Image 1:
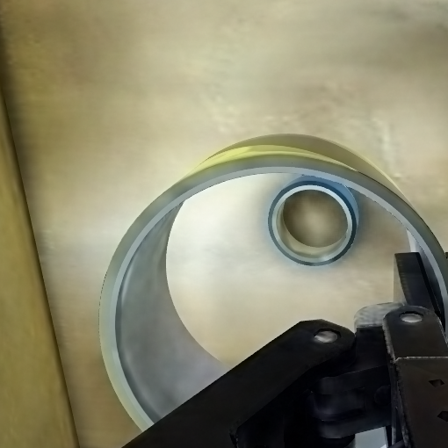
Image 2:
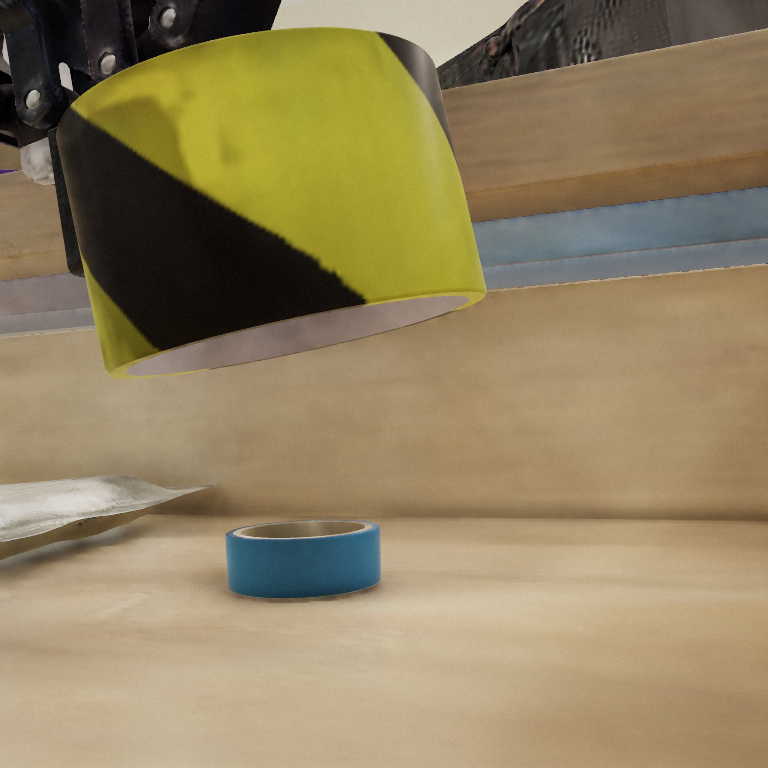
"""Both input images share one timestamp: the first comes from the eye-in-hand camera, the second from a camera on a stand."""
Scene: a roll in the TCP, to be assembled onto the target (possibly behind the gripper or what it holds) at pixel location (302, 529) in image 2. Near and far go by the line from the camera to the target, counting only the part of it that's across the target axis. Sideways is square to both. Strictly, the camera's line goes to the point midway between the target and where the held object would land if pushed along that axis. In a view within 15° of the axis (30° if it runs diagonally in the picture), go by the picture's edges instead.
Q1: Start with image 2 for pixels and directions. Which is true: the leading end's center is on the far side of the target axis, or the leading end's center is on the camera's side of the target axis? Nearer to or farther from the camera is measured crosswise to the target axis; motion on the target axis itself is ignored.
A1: Far side
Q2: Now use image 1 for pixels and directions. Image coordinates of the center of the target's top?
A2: [311, 224]
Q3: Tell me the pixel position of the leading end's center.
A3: [289, 270]
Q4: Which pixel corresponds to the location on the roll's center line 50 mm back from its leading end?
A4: [282, 332]
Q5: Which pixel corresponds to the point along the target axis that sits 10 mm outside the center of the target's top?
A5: [307, 232]
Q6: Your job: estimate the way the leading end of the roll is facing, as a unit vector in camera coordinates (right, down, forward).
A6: [-0.04, -0.26, 0.96]
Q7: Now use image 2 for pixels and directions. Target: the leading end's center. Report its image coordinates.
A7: [300, 338]
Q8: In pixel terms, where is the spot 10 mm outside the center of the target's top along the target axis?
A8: [301, 484]
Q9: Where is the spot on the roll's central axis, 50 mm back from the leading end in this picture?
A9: [254, 124]
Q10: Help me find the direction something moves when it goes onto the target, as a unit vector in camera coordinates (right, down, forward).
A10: [0.04, 1.00, -0.03]
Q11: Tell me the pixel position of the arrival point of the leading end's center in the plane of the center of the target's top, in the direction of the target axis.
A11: [307, 528]
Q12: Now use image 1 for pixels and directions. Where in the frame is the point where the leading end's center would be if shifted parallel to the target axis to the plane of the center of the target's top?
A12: [311, 228]
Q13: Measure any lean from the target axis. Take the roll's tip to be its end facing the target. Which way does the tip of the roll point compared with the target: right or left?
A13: Left
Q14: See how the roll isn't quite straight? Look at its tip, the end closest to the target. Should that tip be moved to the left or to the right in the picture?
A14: Right
